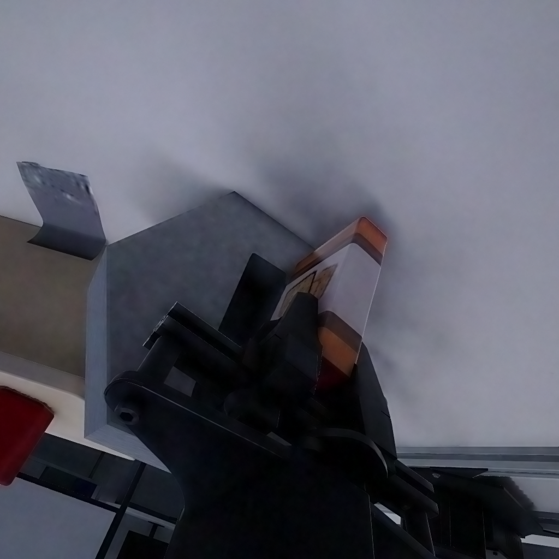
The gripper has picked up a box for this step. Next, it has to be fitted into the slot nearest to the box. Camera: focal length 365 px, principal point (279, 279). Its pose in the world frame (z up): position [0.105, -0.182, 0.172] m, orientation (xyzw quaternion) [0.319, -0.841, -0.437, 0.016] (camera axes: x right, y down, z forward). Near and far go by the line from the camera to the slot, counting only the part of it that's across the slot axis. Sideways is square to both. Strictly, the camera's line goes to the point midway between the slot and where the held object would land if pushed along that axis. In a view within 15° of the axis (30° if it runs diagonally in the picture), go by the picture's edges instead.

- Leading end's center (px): (284, 326)
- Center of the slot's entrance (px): (246, 326)
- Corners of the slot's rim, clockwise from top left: (251, 250), (287, 274), (239, 425), (187, 400)
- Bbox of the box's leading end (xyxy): [237, 263, 319, 406]
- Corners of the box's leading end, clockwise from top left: (295, 263), (319, 282), (270, 406), (237, 385)
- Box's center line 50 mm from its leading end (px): (359, 284)
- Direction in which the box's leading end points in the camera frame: [-0.55, 0.41, 0.73]
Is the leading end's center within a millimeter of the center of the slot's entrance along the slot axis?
Yes
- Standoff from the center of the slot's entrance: 1 mm
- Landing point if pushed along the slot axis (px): (283, 326)
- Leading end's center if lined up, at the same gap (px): (247, 326)
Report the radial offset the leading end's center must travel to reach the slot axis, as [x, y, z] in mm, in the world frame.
[17.8, 0.0, 10.4]
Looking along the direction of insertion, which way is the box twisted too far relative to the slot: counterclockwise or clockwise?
clockwise
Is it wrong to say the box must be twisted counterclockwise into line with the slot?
No
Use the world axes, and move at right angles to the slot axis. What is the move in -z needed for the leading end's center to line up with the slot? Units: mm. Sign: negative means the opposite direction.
-10
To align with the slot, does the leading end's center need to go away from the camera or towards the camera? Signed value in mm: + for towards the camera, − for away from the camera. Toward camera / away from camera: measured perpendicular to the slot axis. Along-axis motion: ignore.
+19
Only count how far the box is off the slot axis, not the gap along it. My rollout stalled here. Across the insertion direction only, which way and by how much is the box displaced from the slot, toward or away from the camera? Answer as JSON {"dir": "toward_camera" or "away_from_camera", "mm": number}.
{"dir": "away_from_camera", "mm": 19}
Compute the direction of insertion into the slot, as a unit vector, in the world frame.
[0.00, 1.00, 0.00]
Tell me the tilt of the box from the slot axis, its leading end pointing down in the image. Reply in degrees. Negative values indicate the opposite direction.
0
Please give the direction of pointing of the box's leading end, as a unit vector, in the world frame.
[0.00, 1.00, -0.01]
